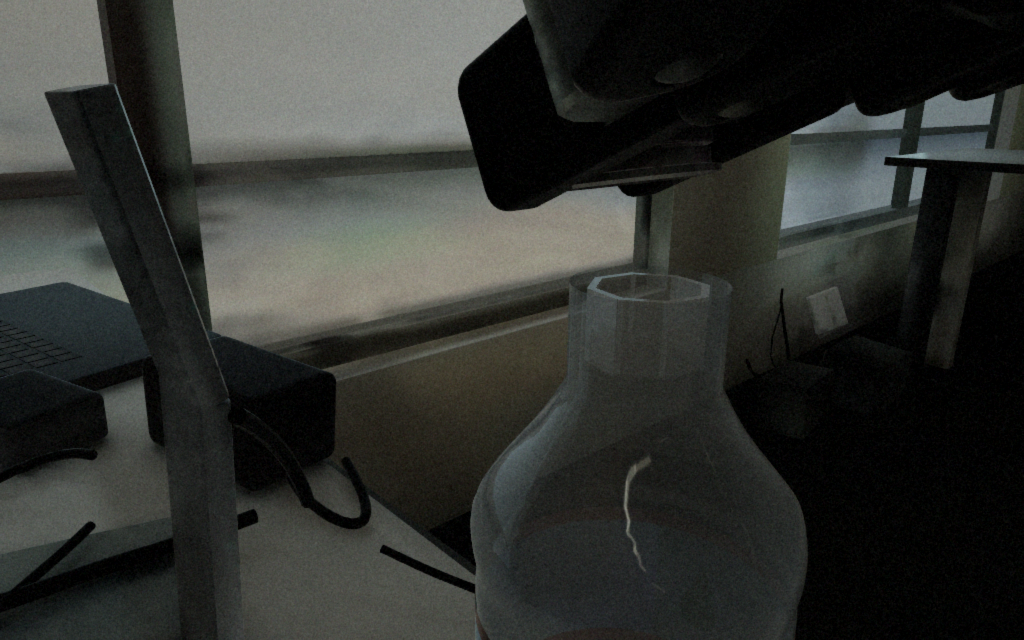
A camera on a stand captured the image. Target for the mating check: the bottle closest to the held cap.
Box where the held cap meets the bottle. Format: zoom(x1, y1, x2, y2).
zoom(420, 100, 730, 410)
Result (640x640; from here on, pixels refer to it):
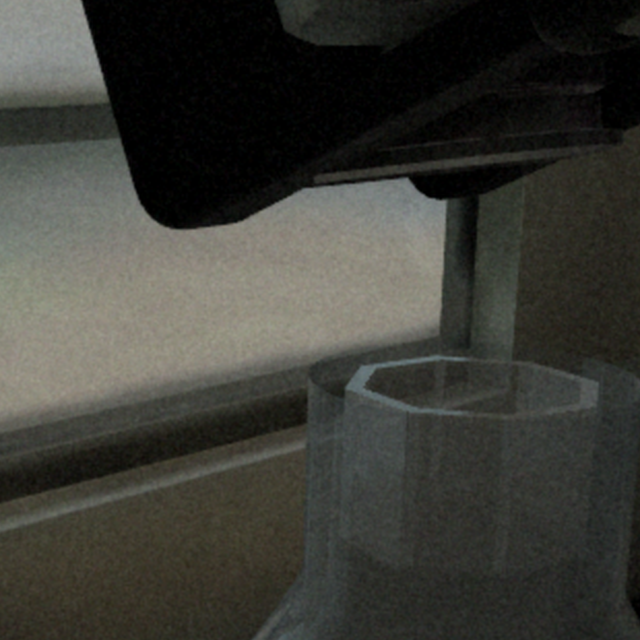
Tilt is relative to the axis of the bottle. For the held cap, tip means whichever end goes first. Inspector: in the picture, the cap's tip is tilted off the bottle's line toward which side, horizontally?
Right
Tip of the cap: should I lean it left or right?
Left.
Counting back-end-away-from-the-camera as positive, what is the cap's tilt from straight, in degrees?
6.7 degrees
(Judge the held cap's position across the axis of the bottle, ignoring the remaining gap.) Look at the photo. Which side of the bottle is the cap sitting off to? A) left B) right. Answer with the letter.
A
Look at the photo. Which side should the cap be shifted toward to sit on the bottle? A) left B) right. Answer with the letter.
B
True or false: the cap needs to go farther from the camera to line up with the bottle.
True
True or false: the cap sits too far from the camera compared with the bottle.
False
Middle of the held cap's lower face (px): [428, 173]
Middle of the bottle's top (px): [473, 385]
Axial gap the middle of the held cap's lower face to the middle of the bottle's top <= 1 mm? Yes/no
No
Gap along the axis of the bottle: 18.5 mm
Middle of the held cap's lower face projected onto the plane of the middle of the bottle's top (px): [415, 417]
